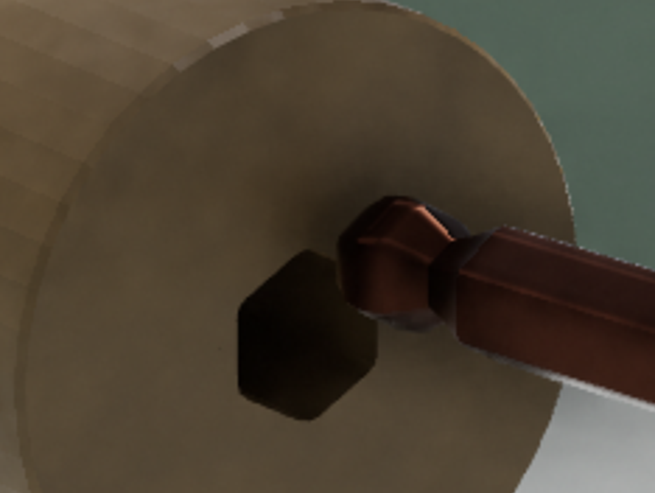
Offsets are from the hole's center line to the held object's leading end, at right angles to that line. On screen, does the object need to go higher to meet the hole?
No
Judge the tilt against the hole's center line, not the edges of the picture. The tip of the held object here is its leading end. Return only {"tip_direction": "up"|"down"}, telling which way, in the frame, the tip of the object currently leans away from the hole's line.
{"tip_direction": "down"}
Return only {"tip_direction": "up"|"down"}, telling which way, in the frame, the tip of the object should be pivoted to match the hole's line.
{"tip_direction": "up"}
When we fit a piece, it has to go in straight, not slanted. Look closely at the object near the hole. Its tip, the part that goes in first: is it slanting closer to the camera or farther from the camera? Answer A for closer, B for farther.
A
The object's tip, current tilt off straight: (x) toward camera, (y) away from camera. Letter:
x
